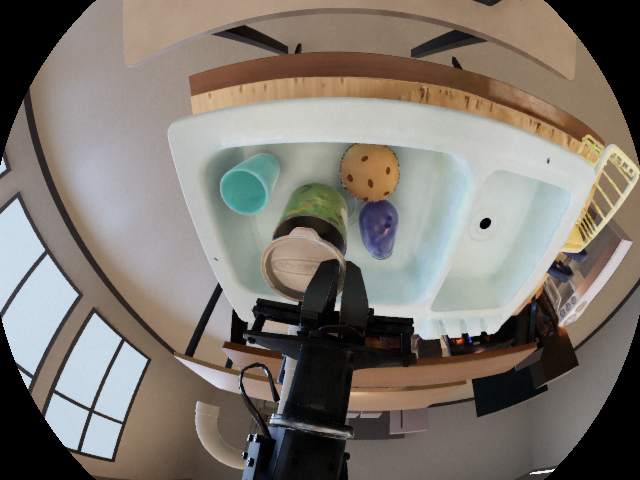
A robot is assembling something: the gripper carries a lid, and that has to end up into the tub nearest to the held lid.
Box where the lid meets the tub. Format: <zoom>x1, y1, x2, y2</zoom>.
<zoom>250, 190, 390, 330</zoom>
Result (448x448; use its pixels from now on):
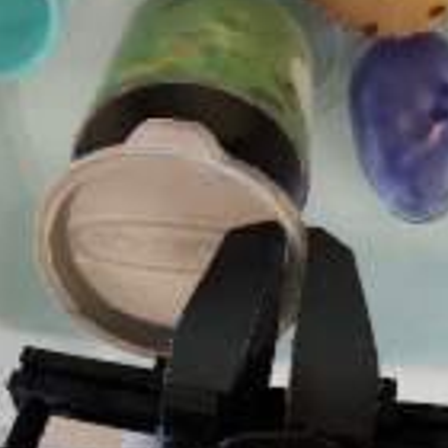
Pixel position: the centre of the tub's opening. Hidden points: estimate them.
[188, 178]
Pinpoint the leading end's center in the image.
[176, 241]
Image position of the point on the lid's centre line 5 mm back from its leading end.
[172, 253]
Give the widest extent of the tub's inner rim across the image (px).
227 px
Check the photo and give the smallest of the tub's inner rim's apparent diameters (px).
170 px
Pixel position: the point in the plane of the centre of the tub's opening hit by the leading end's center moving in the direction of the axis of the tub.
[190, 180]
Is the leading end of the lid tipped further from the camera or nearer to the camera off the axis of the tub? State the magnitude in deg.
further, 9°
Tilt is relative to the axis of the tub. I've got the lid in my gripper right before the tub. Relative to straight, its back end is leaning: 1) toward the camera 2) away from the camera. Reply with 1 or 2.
1
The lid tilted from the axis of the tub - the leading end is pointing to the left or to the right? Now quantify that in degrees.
right, 3°
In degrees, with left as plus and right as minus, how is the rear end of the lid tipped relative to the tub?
+3°
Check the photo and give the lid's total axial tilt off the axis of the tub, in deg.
9°
